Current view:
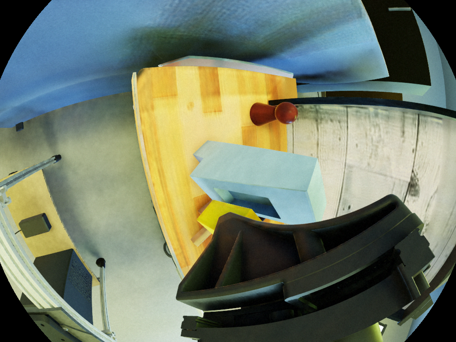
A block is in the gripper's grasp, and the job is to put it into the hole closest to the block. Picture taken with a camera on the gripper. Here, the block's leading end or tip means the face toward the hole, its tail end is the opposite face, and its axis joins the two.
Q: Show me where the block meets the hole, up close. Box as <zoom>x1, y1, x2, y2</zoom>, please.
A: <zoom>170, 150, 290, 270</zoom>
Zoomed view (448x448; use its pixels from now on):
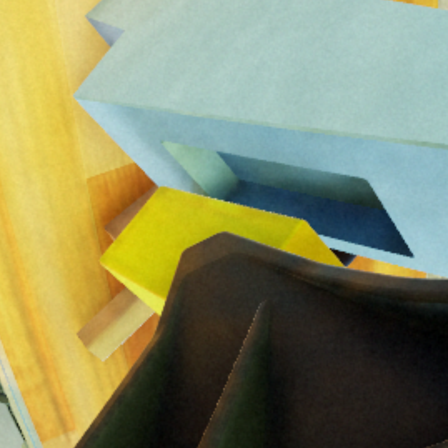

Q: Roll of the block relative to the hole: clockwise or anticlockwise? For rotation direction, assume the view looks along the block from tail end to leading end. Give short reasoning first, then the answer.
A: Across its leading end, its midline runs from (221, 198) to (286, 267)
Matched to the hole, that would run from (227, 200) to (279, 265)
So it's rolled about 10° anticlockwise
Answer: anticlockwise

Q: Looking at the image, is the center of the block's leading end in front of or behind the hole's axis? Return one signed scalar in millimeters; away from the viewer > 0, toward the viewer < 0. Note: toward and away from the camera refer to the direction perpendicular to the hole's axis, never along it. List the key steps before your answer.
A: Leading end at (255, 234), hole at (278, 197)
Gap along the axis ≈ 7.4 mm
Pushed straight in, it lands at (269, 210)
Its miss has a component of 16.2 px away from the viewer
Scale that way ≈ 1.35 px/mm
Offset = 16.2 / 1.35 = 12.0 mm
Answer: +12.0

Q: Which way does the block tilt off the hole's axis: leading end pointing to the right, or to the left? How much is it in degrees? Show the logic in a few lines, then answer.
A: Leading end at (255, 234)
10 mm back along its center line: (231, 266)
If it were straight, that would be at (234, 268)
The difference has a component of 3.8 px to the left
At about 4.1 px/mm, that's 3.8 / 4.1 = 0.9 mm
Its tail end leans asin(0.9 / 10) = 5° that way, so its leading end points to the right
Answer: right, 5°
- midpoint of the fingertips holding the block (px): (245, 279)
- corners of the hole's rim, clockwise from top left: (158, 139), (366, 178), (415, 258), (220, 208)
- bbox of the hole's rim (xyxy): [158, 139, 415, 258]
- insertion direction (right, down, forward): [0.52, -0.74, 0.44]
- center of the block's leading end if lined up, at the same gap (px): (263, 223)
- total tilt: 5°
